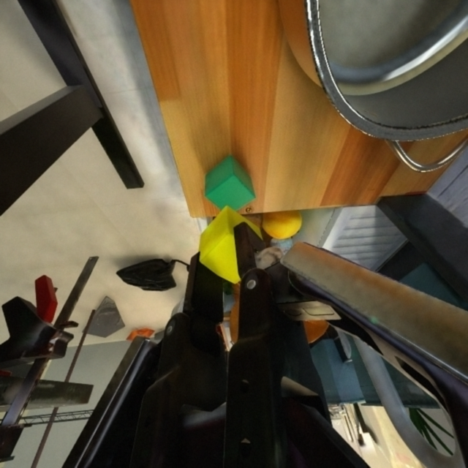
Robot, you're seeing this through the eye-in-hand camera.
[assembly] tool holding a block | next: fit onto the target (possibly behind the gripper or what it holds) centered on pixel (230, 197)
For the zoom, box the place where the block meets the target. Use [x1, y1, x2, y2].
[120, 140, 300, 320]
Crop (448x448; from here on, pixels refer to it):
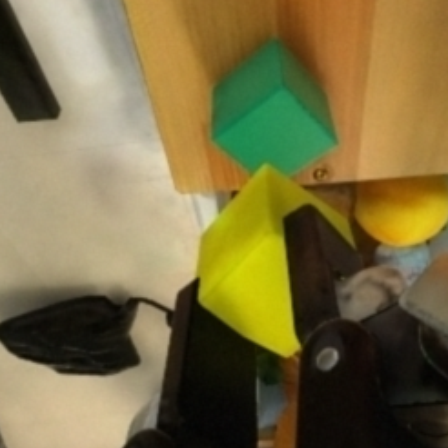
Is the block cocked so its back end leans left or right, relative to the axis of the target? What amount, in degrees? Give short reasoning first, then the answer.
Leading end at (274, 227)
20 mm back along its center line: (277, 275)
If it were straight, that would be at (279, 286)
The difference has a component of 0.7 px left
At about 4.1 px/mm, that's 0.7 / 4.1 = 0.2 mm
Its back end leans asin(0.2 / 20) = 1° that way, so its leading end points right
So: 1° left
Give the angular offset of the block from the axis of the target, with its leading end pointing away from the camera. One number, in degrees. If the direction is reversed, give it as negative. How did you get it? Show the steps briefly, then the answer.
Leading end at (274, 227)
20 mm back along its center line: (277, 275)
If it were straight, that would be at (279, 286)
The difference has a component of 10.4 px closer to the camera
At about 2.38 px/mm, that's 10.4 / 2.38 = 4.4 mm
Its back end leans asin(4.4 / 20) = 13° that way, so its leading end points farther from the camera
So: 13
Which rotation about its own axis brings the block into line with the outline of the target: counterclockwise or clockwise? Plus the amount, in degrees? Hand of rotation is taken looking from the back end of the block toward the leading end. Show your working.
Across its leading end, its midline runs from (230, 199) to (313, 252)
Matched to the target, that would run from (237, 193) to (306, 257)
So it's rolled about 11° counterclockwise
So: 11° clockwise
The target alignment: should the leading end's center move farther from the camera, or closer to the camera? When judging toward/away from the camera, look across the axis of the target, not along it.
Closer
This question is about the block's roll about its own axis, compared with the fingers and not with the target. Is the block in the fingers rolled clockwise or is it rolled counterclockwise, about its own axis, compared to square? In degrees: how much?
12° counterclockwise
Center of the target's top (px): (275, 143)
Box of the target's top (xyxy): [209, 84, 339, 190]
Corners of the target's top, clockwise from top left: (209, 140), (282, 84), (339, 145), (270, 190)
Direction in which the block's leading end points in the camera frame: [-0.06, -0.59, 0.80]
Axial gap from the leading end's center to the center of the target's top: 31.8 mm
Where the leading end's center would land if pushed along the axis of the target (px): (267, 153)
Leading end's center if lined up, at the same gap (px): (283, 216)
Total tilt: 13°
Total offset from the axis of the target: 4.7 mm
